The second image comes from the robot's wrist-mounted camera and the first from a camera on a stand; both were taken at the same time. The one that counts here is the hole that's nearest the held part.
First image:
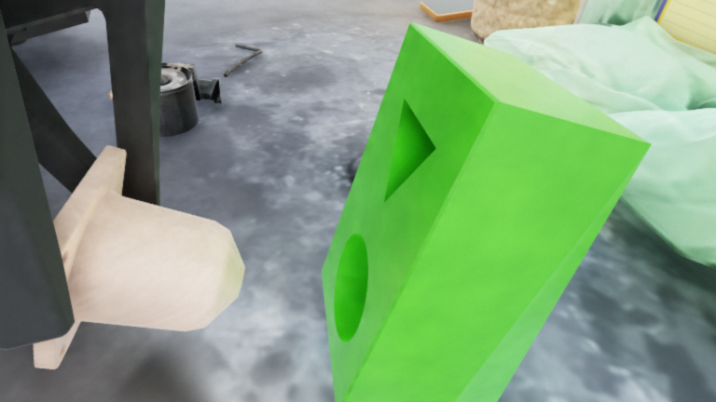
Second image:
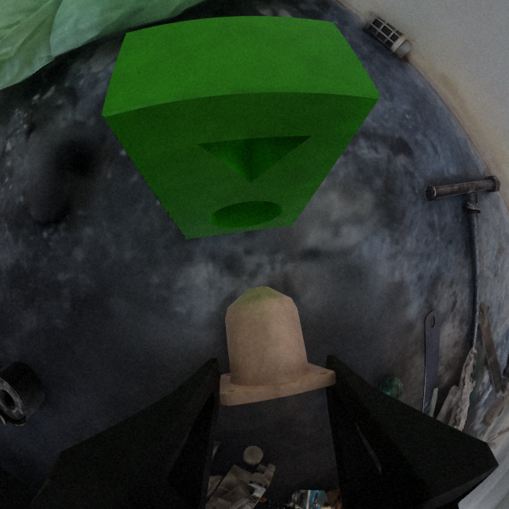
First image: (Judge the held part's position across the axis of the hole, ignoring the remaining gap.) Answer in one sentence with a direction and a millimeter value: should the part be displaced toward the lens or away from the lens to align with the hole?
It should be displaced 1.7 mm toward the lens.

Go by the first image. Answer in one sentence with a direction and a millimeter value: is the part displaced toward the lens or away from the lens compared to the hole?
It is displaced 1.7 mm away from the lens.

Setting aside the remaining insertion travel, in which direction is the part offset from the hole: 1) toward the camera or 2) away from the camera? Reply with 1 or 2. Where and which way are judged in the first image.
2

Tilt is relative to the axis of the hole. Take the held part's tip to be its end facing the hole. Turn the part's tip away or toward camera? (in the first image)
toward

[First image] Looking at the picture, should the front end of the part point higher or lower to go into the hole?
higher

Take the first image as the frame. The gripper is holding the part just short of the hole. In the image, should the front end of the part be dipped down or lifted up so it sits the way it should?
up

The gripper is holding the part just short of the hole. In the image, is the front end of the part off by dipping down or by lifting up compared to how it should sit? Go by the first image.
down

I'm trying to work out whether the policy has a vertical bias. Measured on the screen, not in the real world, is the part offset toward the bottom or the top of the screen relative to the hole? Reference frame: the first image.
Bottom

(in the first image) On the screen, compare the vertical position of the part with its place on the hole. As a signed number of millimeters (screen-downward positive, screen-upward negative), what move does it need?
-2.2 mm
